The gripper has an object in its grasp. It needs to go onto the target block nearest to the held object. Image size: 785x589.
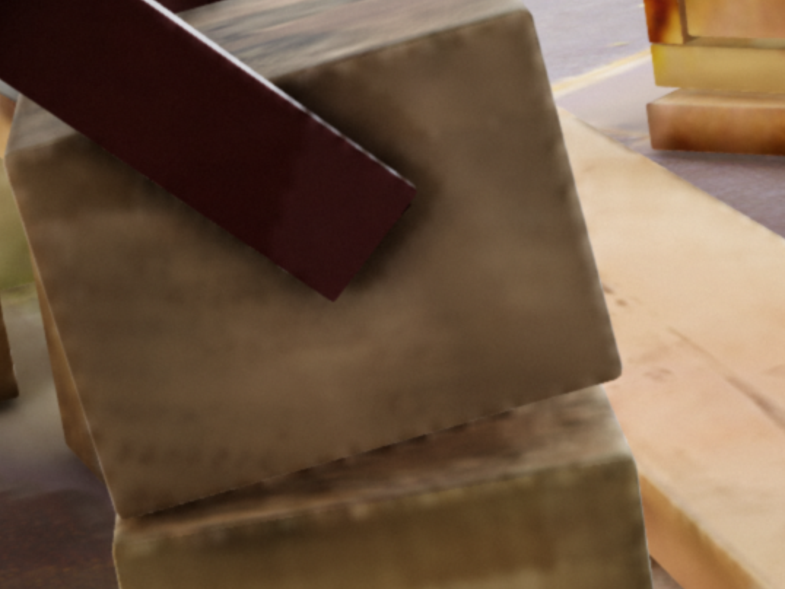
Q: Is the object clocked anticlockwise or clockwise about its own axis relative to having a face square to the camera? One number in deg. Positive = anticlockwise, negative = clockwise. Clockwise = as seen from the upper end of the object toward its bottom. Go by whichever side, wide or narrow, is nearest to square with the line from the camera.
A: -1

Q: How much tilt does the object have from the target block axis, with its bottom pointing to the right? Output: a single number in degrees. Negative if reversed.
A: 6

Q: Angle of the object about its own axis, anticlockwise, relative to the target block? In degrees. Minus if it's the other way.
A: 1

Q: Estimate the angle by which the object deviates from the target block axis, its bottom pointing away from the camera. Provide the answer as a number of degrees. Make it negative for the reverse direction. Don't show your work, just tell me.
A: 0

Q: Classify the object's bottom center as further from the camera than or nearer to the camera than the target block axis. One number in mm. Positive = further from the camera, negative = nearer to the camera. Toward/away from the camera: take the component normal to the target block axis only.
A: 6.5
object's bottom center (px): (355, 374)
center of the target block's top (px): (361, 414)
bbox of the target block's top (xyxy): [109, 305, 637, 546]
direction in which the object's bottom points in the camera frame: [0.25, 0.92, 0.29]
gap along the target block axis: 5.4 mm
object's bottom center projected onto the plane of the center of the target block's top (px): (360, 402)
